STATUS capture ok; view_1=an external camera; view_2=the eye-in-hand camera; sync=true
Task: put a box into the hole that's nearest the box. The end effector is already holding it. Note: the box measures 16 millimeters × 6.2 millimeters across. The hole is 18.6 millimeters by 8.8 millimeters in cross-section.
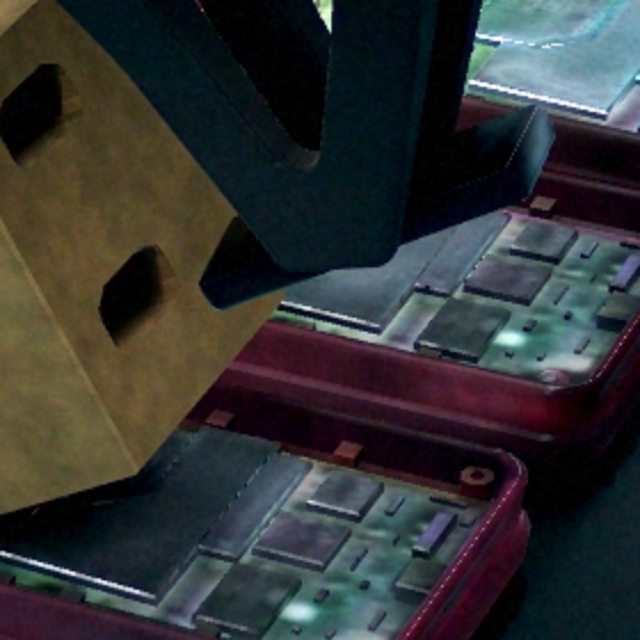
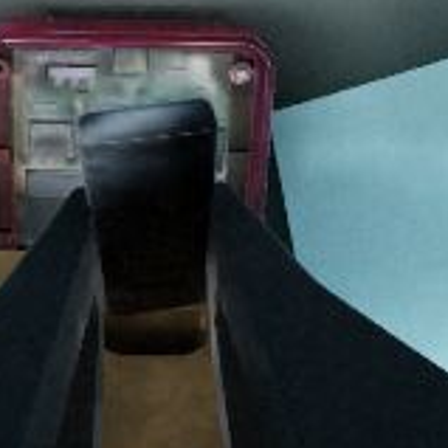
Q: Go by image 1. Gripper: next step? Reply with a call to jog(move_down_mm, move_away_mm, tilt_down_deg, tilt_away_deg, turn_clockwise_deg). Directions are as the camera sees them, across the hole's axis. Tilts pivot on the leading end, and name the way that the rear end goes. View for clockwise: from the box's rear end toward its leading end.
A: jog(0.3, 0.2, 2, -3, 7)
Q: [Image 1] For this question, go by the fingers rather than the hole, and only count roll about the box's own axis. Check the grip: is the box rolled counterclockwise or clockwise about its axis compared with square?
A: Counterclockwise
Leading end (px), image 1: (220, 266)
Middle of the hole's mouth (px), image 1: (138, 295)
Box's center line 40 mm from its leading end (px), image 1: (493, 164)
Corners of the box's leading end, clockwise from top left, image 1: (227, 214), (249, 248), (213, 319), (190, 284)
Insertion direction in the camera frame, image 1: [-0.78, 0.25, 0.58]
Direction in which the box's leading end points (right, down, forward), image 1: [-0.80, 0.29, 0.52]
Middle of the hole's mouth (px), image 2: (151, 332)
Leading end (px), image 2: (156, 299)
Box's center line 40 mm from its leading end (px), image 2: (148, 149)
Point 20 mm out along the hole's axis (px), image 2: (157, 276)
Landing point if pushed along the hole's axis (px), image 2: (152, 334)
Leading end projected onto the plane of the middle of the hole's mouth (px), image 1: (136, 293)
